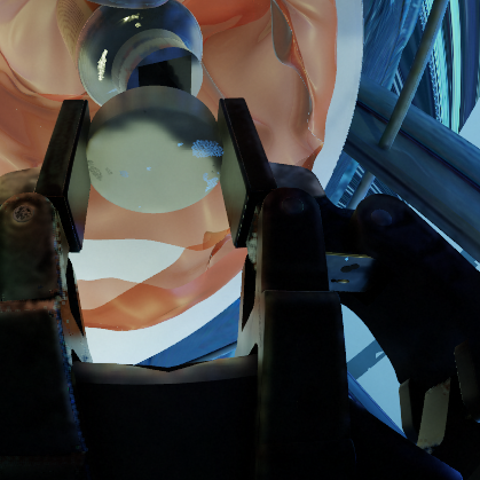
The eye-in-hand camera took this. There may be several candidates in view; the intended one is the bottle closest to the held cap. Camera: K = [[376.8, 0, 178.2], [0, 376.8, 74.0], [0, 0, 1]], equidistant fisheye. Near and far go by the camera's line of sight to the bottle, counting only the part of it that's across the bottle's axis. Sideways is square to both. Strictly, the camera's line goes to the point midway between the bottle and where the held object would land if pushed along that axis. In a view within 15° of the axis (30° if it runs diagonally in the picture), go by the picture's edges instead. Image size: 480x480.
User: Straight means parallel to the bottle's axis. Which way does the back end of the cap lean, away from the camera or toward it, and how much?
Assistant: Toward the camera, 12 degrees.

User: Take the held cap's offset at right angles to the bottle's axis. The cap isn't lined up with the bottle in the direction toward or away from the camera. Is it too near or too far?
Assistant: Too near

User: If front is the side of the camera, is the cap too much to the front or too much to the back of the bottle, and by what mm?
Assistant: Too much to the front, 7.9 mm.

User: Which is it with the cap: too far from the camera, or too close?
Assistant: Too close to the camera, 7.9 mm.

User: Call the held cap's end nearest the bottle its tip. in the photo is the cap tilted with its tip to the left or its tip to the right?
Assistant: right

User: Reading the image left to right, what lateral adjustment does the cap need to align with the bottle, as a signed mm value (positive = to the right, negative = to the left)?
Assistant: +14.5 mm

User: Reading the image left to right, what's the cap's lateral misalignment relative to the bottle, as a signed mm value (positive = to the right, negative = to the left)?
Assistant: -14.5 mm
